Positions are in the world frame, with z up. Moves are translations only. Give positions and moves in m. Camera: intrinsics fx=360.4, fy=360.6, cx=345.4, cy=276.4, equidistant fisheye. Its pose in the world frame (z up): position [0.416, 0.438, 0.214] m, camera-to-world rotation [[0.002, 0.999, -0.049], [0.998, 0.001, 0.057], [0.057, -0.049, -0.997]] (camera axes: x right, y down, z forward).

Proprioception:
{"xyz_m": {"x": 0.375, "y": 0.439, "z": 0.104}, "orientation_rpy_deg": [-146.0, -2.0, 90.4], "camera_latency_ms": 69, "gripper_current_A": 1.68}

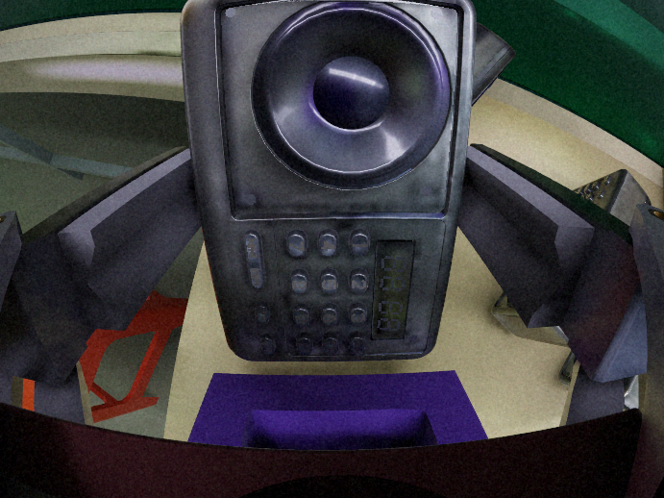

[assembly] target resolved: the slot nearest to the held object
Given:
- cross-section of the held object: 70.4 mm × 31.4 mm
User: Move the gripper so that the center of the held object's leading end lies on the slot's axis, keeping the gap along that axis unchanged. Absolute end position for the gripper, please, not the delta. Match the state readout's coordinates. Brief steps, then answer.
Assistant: Now at {"x": 0.375, "y": 0.439, "z": 0.104}
Move by {"x": 0.008, "y": 0.003, "z": 0.018}
x: 0.375 + 0.008 = 0.383
y: 0.439 + 0.003 = 0.442
z: 0.104 + 0.018 = 0.122
So: {"x": 0.383, "y": 0.442, "z": 0.122}

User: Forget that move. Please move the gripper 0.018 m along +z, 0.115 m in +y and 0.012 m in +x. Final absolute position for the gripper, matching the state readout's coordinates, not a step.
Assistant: {"x": 0.387, "y": 0.554, "z": 0.122}
